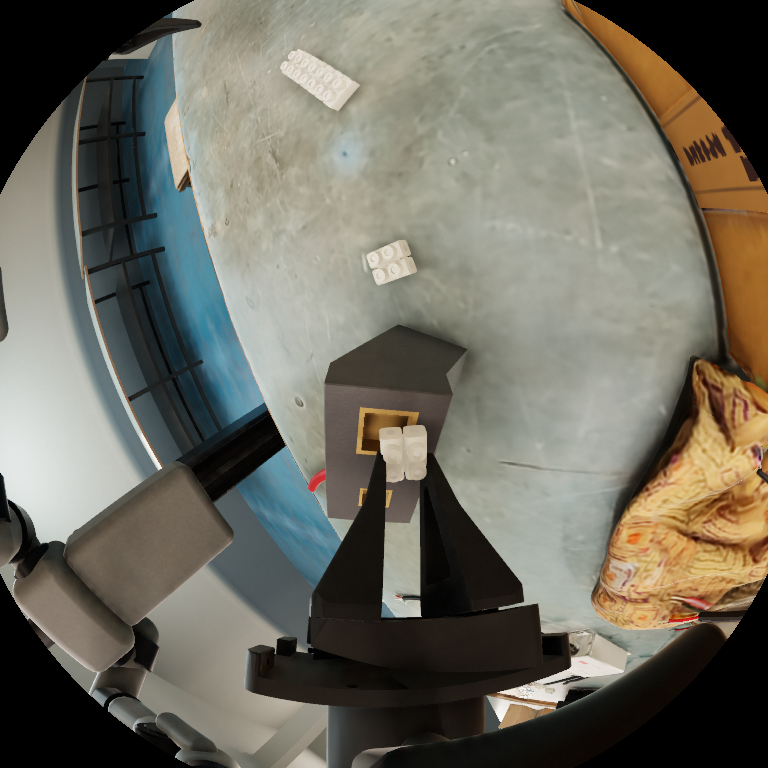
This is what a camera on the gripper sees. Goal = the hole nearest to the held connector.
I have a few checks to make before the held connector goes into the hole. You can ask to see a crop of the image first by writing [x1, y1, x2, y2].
[330, 360, 470, 500]
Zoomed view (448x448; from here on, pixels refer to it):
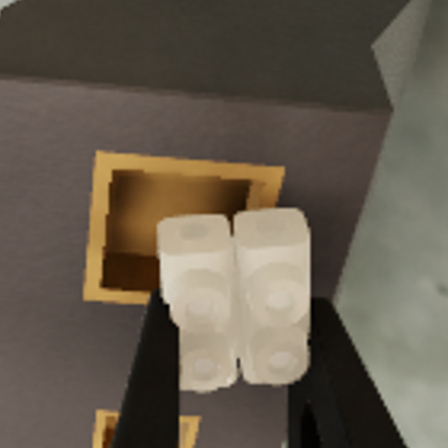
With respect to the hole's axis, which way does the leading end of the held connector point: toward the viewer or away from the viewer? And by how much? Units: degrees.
12.1° away
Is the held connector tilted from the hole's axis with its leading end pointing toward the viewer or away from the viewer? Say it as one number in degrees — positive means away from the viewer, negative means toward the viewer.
12.1
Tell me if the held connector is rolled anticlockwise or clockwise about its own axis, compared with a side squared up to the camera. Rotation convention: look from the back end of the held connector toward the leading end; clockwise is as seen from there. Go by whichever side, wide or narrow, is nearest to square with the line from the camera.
clockwise
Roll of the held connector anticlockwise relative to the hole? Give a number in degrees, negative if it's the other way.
10.3
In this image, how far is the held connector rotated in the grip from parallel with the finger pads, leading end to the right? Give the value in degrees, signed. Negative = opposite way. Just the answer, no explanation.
0.0
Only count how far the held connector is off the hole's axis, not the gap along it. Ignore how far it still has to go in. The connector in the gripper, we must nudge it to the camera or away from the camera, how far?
To the camera, 5.0 mm.
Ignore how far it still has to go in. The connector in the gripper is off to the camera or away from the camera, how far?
Away from the camera, 5.0 mm.
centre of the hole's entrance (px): (178, 238)
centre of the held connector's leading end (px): (232, 280)
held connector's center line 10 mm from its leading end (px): (238, 319)
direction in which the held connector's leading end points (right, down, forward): [-0.04, -0.36, 0.93]
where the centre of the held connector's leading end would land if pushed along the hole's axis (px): (230, 259)
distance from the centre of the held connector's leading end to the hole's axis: 9.2 mm
